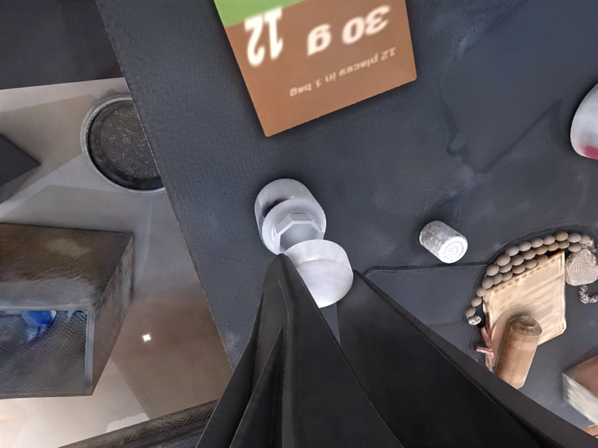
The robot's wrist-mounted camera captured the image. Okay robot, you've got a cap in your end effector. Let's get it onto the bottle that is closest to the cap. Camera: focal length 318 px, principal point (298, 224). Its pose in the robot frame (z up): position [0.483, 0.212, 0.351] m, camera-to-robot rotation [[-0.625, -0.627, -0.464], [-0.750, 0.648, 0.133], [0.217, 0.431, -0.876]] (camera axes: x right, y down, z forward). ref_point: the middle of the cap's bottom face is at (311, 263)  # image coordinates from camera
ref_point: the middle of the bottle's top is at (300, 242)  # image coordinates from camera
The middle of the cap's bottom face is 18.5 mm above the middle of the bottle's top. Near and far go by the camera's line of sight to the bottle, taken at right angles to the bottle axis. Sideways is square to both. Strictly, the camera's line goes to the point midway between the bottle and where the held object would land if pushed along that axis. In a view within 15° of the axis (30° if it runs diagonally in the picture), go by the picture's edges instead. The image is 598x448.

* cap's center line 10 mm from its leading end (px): (316, 284)
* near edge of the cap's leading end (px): (299, 239)
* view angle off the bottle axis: 32 deg
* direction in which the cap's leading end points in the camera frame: [-0.13, -0.62, 0.77]
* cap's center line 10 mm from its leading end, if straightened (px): (318, 279)
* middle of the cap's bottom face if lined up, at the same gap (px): (311, 266)
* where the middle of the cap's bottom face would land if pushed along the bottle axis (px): (300, 240)
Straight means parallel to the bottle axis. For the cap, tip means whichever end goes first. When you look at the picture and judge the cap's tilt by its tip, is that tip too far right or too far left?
The tip is too far right.
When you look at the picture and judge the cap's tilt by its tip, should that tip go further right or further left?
The tip should go further left.
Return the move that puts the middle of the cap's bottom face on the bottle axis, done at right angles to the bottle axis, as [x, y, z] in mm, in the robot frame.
[-0.6, 0.8, 0.0]
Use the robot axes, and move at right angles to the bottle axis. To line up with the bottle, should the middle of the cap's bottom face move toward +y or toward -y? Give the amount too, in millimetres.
0.8 mm +y
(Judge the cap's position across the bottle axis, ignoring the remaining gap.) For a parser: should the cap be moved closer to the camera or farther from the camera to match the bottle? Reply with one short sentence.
It should be moved farther from the camera.
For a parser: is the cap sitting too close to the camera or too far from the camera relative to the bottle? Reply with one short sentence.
It is too close to the camera.
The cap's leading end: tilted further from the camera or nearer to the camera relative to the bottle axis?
nearer
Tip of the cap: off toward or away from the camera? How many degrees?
Toward, 10°
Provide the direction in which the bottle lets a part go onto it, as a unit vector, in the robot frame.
[0.00, 0.00, -1.00]
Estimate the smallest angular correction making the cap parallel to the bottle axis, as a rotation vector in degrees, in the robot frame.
[12, 6, 0]
